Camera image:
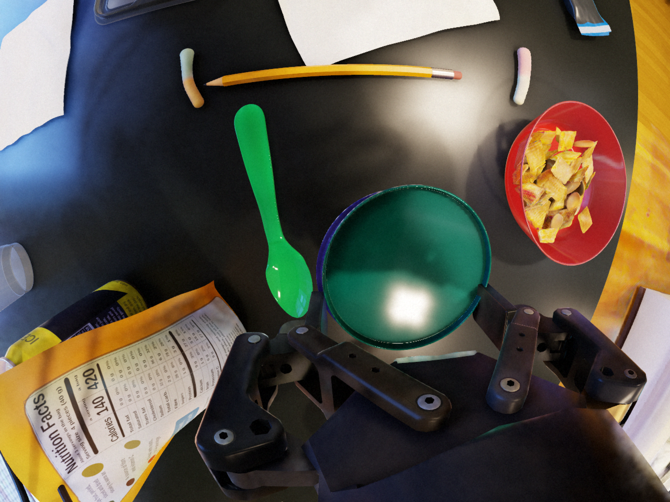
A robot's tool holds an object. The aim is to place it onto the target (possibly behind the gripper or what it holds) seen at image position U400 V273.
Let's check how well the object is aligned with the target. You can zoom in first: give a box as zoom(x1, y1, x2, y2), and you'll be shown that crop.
zoom(250, 70, 590, 410)
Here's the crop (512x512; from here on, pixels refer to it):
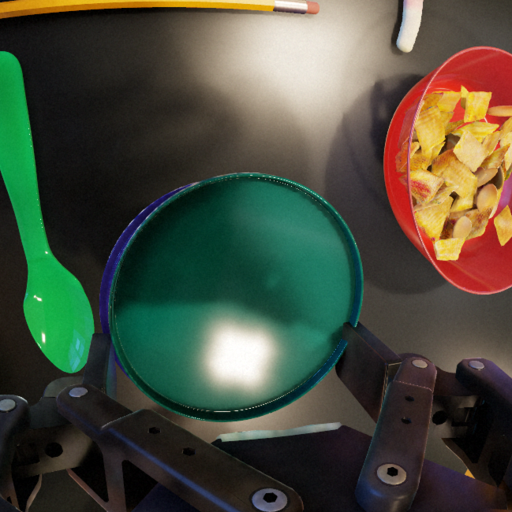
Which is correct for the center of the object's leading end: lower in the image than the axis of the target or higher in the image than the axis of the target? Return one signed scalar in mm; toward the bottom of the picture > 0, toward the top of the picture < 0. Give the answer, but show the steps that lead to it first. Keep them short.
Leading end at (239, 302), target at (225, 306)
Gap along the axis ≈ 3.8 mm
Pushed straight on, it lands at (237, 299)
Its miss has a component of 7.7 px toward the top of the picture
Scale that way ≈ 2.7 px/mm
Offset = 7.7 / 2.7 = 2.9 mm
=> -2.9
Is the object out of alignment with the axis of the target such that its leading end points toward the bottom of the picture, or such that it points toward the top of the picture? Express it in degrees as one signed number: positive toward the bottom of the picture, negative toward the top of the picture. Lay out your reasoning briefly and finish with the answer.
Leading end at (239, 302)
10 mm back along its center line: (246, 313)
If it were straight, that would be at (247, 312)
The difference has a component of 0.5 px toward the bottom of the picture
At about 2.92 px/mm, that's 0.5 / 2.92 = 0.2 mm
Its tail end leans asin(0.2 / 10) = 1° that way, so its leading end points toward the top of the picture
=> -1
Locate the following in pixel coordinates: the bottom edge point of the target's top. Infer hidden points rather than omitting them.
(216, 414)
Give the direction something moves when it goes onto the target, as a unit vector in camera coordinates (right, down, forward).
[0.00, -0.26, 0.97]
